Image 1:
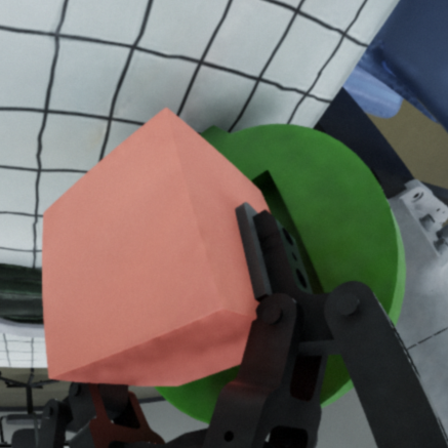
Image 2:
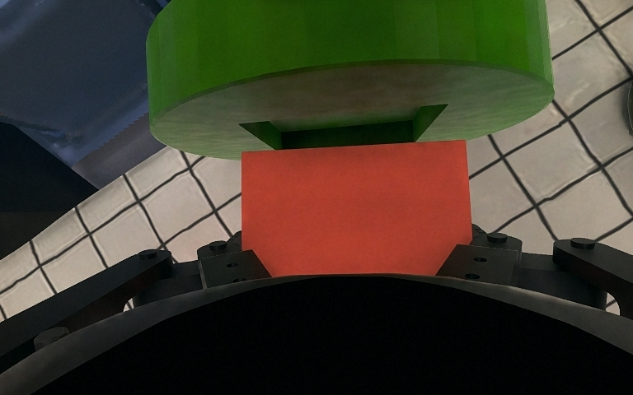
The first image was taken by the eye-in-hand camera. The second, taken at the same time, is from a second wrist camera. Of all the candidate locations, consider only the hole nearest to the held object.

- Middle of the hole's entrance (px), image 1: (232, 264)
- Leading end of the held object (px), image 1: (221, 289)
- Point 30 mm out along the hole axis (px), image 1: (194, 247)
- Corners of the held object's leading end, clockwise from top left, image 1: (152, 256), (262, 188), (318, 333), (178, 386)
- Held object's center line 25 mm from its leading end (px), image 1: (187, 277)
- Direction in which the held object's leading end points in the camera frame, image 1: [0.62, 0.35, 0.70]
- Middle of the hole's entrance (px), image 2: (343, 135)
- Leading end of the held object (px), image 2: (350, 161)
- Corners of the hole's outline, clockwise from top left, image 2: (237, 123), (448, 103), (414, 143), (281, 154)
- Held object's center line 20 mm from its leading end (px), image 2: (352, 210)
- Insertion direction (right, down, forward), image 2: [-0.07, -1.00, 0.04]
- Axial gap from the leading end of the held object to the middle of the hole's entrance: 13.7 mm
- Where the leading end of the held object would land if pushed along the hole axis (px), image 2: (348, 127)
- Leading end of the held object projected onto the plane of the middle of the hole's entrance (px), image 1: (237, 294)

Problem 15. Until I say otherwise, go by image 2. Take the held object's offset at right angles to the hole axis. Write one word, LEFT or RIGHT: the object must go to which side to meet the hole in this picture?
LEFT

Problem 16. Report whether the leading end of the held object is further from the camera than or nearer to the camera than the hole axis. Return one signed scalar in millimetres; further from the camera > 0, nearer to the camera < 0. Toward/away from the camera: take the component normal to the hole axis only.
-15.8

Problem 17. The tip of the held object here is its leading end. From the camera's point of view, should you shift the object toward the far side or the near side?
The far side

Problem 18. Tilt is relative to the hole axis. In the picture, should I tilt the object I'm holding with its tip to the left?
Yes

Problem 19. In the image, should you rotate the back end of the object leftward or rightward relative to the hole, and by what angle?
Rightward, 2°

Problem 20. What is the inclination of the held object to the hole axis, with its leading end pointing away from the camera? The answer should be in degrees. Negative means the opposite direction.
0

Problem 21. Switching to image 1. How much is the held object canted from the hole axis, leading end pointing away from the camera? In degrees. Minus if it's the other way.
1

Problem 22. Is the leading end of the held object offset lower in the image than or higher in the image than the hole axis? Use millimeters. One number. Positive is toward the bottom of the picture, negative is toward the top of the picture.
12.8

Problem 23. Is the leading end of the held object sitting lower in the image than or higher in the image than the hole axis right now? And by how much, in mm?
12.8 mm lower
